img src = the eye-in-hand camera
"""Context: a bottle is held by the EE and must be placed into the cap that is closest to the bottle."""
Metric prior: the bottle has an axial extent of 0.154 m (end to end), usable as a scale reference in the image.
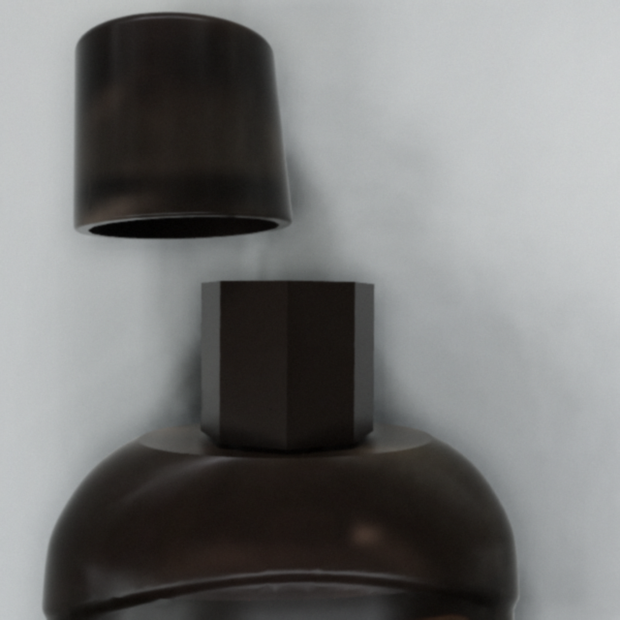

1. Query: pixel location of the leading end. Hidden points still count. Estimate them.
(288, 283)
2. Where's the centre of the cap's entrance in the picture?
(186, 228)
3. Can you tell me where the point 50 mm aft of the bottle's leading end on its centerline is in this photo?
(285, 610)
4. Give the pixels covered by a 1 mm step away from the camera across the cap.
0.9
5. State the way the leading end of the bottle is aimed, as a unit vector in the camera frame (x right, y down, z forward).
[0.01, -1.00, -0.01]
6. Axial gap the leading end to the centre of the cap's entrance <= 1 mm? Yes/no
no
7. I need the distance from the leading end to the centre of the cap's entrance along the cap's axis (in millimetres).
8.7 mm
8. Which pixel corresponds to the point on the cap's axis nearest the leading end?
(189, 287)
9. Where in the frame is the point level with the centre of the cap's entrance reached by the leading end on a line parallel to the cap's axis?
(285, 225)
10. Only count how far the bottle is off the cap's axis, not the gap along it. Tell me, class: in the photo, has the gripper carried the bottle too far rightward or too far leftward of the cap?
It has carried it too far rightward.
